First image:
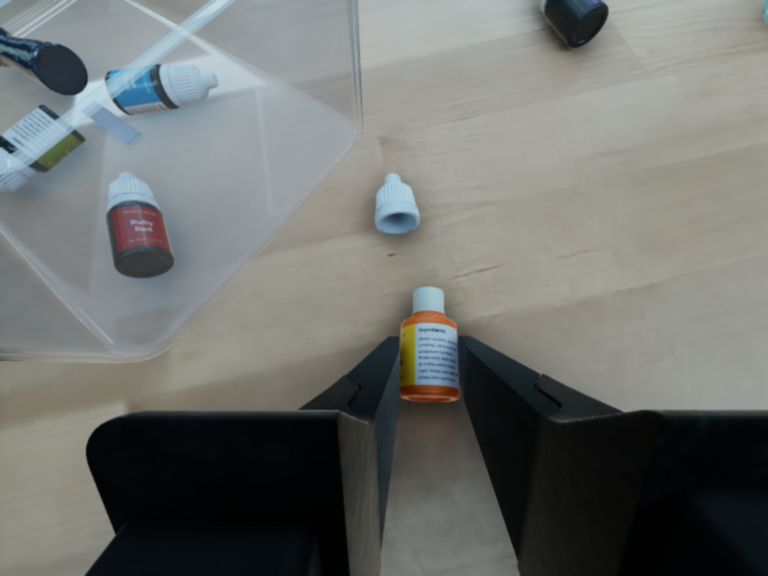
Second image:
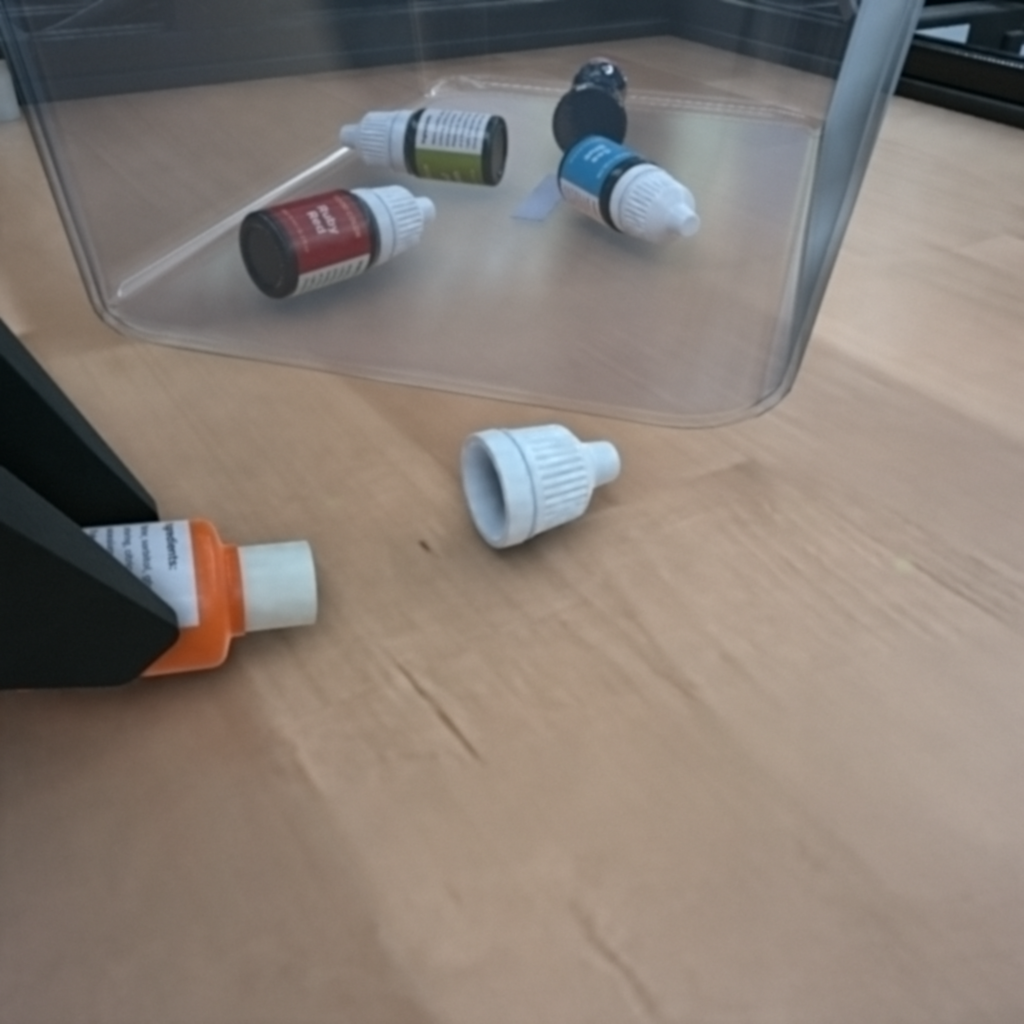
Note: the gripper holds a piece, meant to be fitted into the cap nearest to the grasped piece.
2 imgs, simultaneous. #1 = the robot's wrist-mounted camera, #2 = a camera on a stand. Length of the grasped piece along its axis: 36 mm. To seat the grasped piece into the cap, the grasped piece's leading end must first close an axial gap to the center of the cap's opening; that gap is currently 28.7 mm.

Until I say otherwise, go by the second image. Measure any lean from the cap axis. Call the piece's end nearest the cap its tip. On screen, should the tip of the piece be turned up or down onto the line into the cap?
up
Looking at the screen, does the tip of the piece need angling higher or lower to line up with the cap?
Higher
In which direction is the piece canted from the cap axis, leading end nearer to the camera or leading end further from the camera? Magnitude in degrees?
3 deg nearer
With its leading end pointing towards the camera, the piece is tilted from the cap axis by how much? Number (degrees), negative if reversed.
3
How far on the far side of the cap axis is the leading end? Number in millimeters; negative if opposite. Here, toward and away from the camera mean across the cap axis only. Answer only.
-5.2
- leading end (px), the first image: [428, 293]
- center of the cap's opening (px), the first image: [397, 223]
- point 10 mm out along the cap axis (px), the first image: [400, 246]
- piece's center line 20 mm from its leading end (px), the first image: [428, 348]
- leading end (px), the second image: [309, 582]
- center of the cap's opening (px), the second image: [484, 491]
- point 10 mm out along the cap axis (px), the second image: [420, 507]
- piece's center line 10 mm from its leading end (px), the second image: [230, 590]
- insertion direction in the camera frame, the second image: [0.90, -0.23, 0.37]
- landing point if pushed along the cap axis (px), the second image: [507, 529]
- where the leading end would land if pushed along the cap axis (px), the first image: [418, 223]
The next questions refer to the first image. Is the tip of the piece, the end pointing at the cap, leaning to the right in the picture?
Yes
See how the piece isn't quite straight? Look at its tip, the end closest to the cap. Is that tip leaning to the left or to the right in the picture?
Right
